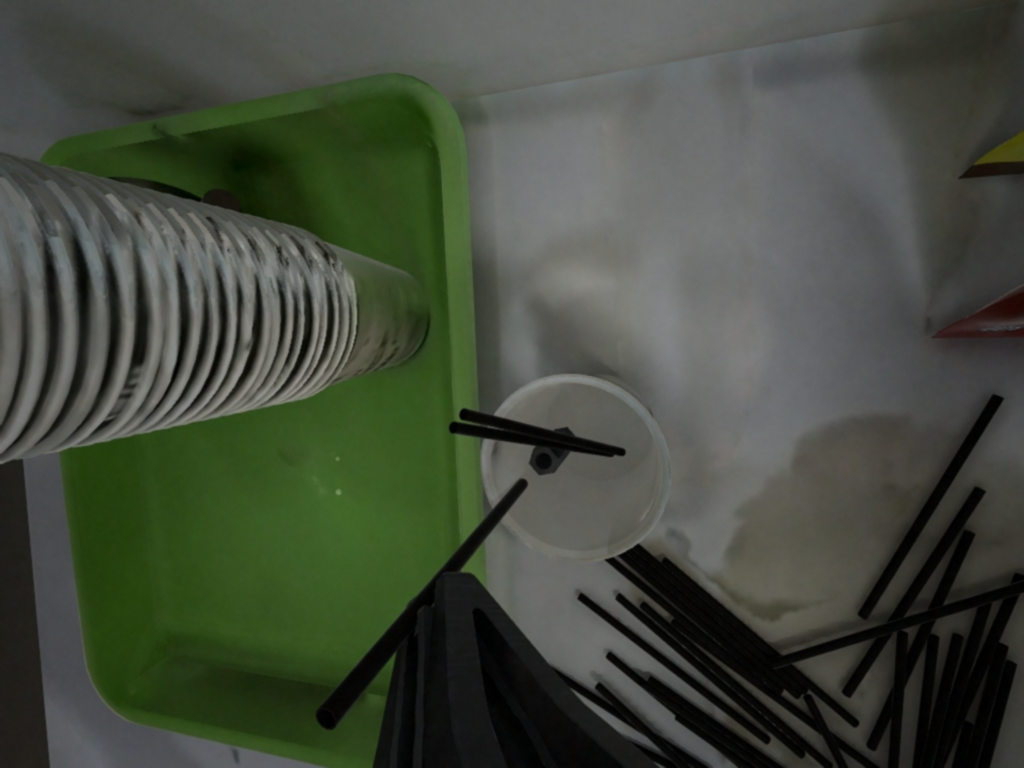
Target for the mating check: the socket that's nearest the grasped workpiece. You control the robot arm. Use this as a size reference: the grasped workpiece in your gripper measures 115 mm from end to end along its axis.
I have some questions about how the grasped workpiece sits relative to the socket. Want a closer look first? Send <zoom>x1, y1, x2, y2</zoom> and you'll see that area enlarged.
<zoom>480, 440, 580, 540</zoom>
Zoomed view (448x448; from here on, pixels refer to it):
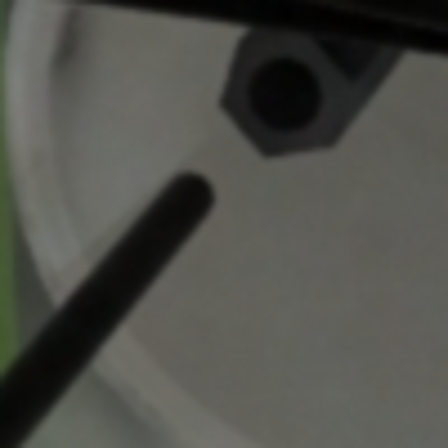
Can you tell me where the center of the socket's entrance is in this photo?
[284, 94]
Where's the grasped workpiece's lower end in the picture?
[190, 195]
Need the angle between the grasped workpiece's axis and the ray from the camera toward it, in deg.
26
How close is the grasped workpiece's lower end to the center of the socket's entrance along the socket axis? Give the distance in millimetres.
35 mm
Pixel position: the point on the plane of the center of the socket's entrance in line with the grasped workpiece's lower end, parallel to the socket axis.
[284, 93]
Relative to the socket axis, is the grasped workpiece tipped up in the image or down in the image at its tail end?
Down
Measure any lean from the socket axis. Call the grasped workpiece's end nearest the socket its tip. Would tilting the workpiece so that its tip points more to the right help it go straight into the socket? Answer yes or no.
no
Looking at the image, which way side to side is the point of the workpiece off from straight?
Right
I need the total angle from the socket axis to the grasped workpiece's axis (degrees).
4
